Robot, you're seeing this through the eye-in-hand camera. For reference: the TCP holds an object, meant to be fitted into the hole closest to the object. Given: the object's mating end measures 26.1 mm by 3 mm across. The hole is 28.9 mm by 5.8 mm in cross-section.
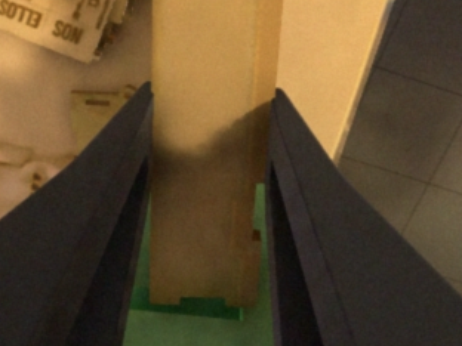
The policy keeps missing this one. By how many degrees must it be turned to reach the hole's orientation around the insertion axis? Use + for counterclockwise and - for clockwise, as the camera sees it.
-3°
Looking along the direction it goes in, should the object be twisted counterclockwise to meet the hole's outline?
No.
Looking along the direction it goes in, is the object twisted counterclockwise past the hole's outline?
Yes.
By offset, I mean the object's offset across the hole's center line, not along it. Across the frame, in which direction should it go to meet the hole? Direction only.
left
